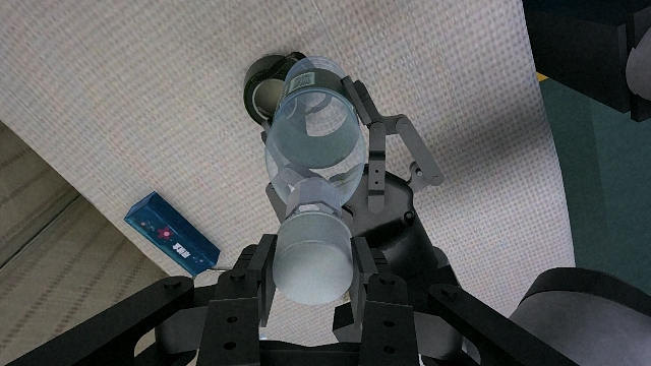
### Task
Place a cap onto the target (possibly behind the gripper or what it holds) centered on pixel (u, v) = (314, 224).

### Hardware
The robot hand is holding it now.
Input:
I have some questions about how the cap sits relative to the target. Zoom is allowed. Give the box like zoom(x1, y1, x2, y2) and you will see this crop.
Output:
zoom(230, 190, 360, 320)
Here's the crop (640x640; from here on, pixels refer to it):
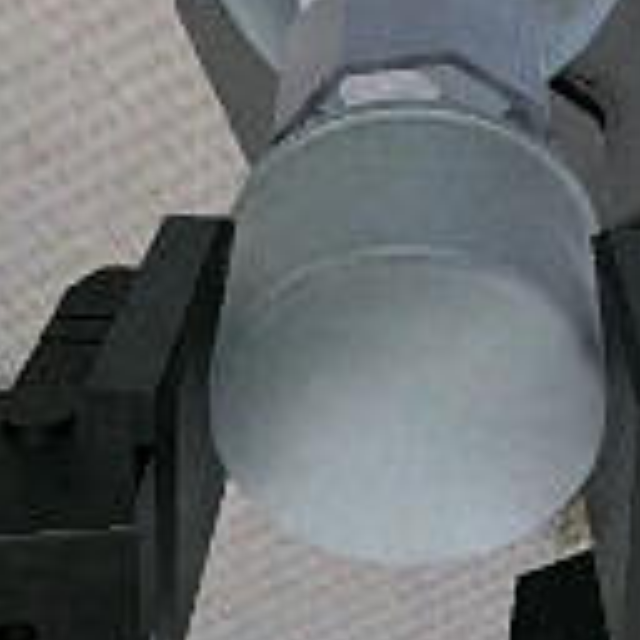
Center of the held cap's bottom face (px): [413, 258]
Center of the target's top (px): [416, 169]
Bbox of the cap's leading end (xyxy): [224, 96, 600, 405]
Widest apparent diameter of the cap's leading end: 377 px
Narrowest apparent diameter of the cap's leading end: 309 px
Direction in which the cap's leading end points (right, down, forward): [-0.01, -0.44, 0.90]
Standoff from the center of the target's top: 7.2 mm
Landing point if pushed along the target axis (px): [414, 207]
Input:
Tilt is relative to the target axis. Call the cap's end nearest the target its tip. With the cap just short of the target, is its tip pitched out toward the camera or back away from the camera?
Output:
Back away from the camera
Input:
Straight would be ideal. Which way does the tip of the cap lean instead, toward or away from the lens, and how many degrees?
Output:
Away from the lens, 5.8°
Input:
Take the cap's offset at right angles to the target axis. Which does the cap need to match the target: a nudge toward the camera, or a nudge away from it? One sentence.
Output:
It needs a nudge toward the camera.
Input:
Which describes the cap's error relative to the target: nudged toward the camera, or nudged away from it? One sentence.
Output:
It's nudged away from the camera.
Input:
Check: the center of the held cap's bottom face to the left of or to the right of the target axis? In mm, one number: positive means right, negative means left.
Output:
-0.1
